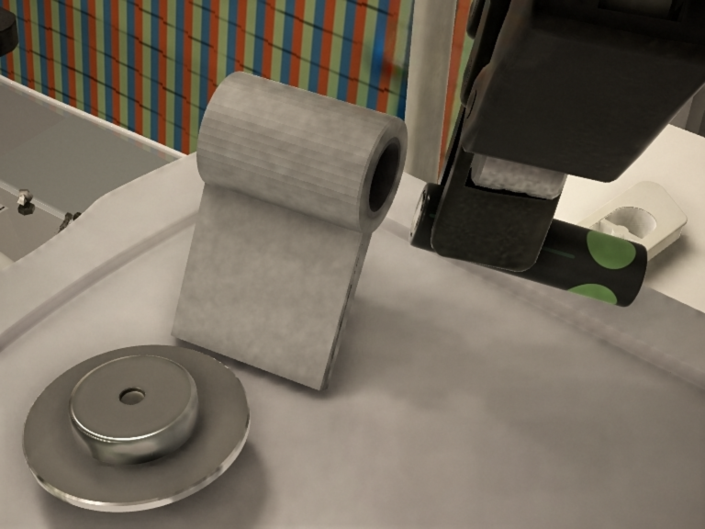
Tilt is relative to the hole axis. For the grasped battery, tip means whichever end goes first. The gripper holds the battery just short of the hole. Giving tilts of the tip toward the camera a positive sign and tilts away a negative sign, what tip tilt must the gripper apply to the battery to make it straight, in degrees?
-22°
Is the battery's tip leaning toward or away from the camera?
It's leaning toward the camera.
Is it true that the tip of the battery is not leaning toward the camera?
No
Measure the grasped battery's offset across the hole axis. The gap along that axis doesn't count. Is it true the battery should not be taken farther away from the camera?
Yes
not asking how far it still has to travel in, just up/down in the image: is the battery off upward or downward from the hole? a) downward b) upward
a
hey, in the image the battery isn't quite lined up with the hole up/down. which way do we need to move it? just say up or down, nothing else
up
